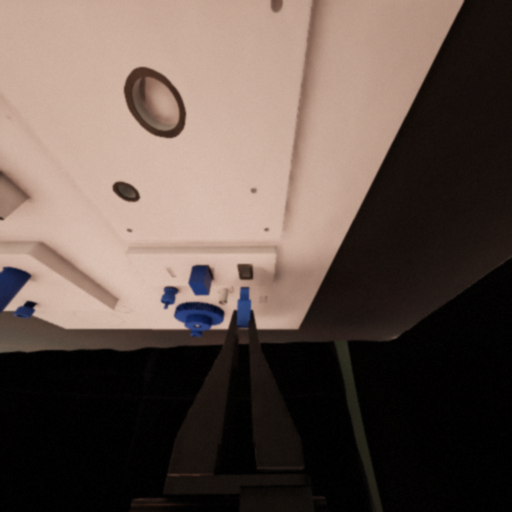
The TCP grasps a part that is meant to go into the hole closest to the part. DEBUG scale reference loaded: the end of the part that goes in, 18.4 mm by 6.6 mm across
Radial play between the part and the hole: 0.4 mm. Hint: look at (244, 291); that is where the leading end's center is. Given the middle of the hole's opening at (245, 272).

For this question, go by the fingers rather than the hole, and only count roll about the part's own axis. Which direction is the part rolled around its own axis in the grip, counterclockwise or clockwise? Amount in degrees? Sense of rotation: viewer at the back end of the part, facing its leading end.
Clockwise, 5 degrees

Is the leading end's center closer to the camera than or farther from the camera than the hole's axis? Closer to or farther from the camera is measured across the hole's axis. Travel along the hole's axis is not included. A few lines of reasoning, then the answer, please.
Leading end at (244, 291), hole at (245, 272)
Gap along the axis ≈ 21.0 mm
Pushed straight in, it lands at (245, 268)
Its miss has a component of 3.8 px closer to the camera
Scale that way ≈ 0.65 px/mm
Offset = 3.8 / 0.65 = 5.8 mm
Answer: Closer

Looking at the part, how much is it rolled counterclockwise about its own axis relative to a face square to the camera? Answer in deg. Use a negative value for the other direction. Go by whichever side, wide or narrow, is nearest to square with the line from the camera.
-2

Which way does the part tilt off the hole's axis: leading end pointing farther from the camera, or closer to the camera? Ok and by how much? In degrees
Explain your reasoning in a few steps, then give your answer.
If it were straight, the part would be seen about 63° from end-on
It's seen about 71° from end-on
Its back end leans 71 - 63 = 8° farther from the camera, so its leading end points closer to the camera
Answer: Closer, 8 degrees

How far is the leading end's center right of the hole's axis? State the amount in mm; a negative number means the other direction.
-0.3
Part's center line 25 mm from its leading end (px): (243, 325)
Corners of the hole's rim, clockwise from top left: (240, 265), (249, 265), (250, 278), (242, 278)
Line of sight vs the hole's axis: 57 degrees
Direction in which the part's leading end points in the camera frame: [0.01, -0.87, 0.49]
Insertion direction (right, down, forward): [0.00, -0.79, 0.61]
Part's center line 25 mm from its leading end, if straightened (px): (242, 323)
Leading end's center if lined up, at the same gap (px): (244, 294)
